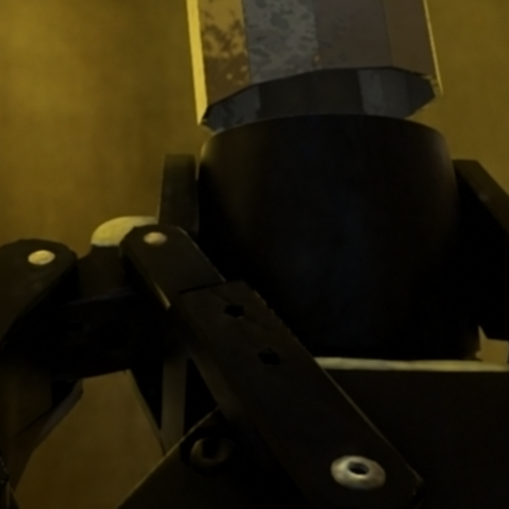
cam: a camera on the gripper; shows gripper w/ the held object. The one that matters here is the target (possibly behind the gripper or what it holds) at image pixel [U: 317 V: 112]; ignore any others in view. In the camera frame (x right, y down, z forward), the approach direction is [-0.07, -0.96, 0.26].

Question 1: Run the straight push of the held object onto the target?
No. Swing the held object's back end 6 degrees to the right, pivoting on its leading end. Shift the held object 6 mm nearer to the camera. Then slide it straight on.
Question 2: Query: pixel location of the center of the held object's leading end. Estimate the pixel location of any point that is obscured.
(320, 146)
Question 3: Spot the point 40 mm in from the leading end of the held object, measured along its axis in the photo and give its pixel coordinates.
(326, 337)
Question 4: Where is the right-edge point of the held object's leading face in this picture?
(446, 141)
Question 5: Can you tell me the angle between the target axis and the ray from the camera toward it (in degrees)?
73 degrees
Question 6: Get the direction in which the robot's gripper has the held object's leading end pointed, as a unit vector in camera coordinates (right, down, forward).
[0.02, -0.97, 0.23]
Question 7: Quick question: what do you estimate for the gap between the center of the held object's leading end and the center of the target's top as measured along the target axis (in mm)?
6 mm
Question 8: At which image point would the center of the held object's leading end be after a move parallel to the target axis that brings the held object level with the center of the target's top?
(317, 120)
